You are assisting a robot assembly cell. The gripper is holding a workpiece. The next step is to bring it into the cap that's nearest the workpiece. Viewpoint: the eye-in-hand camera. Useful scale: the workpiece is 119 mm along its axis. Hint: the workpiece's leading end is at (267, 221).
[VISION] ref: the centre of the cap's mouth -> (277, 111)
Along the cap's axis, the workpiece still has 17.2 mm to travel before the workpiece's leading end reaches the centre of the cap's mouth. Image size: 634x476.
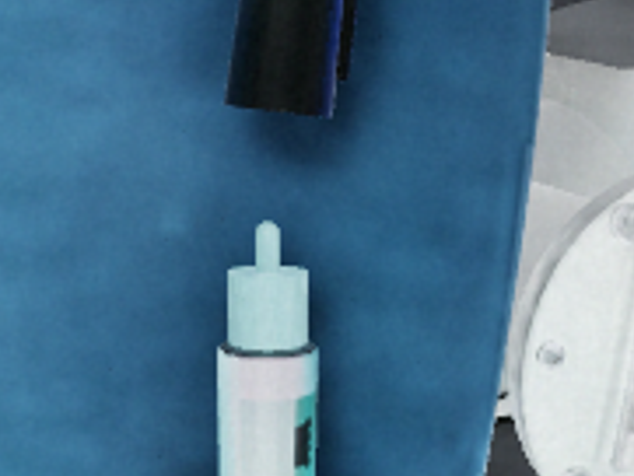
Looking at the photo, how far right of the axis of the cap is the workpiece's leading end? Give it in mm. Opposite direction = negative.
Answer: 0

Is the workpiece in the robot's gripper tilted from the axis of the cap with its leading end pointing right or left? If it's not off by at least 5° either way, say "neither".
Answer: Left

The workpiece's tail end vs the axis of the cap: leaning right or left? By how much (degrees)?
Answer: Right, 7°
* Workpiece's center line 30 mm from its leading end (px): (268, 406)
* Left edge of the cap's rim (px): (231, 106)
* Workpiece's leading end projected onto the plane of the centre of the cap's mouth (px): (280, 112)
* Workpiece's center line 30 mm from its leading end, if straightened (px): (245, 403)
